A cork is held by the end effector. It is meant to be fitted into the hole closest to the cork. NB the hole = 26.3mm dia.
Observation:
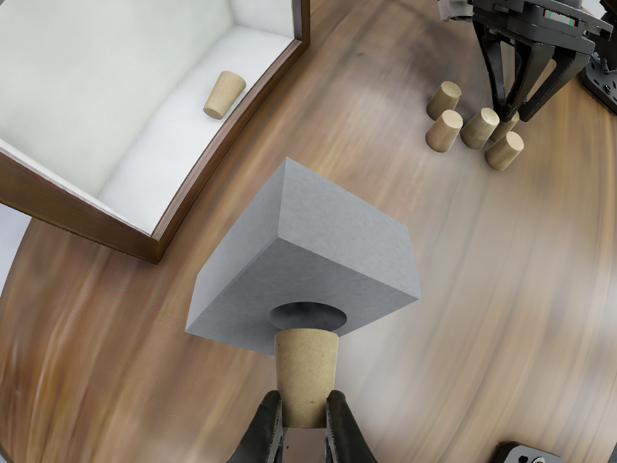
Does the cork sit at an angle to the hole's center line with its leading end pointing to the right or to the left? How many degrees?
Left, 0.1 degrees
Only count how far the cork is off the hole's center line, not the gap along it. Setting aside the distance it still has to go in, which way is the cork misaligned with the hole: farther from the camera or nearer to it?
Farther
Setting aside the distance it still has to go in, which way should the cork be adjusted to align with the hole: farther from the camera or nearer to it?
Nearer
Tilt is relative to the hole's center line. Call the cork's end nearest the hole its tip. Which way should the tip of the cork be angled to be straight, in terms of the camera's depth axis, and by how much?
Away from the camera, 6.1°
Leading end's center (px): [306, 336]
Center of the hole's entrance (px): [307, 319]
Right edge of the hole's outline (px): [346, 320]
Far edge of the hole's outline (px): [306, 334]
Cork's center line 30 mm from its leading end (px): [304, 426]
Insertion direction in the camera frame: [0.02, -0.81, 0.58]
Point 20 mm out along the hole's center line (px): [305, 378]
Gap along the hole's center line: 4.9 mm
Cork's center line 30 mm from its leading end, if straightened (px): [304, 426]
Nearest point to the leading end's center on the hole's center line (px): [307, 333]
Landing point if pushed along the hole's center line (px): [306, 323]
